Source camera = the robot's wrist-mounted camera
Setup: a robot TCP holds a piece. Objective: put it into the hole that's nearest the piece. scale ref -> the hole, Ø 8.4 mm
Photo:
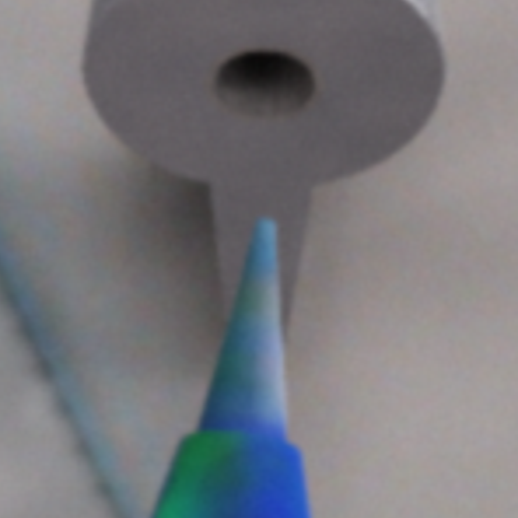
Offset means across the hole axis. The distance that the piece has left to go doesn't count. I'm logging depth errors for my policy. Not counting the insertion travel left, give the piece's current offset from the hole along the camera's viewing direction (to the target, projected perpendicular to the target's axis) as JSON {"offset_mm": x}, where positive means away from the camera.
{"offset_mm": 2.3}
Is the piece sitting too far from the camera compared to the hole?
Yes
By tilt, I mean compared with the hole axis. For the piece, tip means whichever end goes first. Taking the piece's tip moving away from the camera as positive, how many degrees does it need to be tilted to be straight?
5°
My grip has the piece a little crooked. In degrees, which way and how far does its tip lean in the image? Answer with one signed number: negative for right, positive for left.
-5°
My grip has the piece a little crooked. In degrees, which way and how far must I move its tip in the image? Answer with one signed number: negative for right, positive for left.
5°
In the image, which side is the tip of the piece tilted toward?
Right
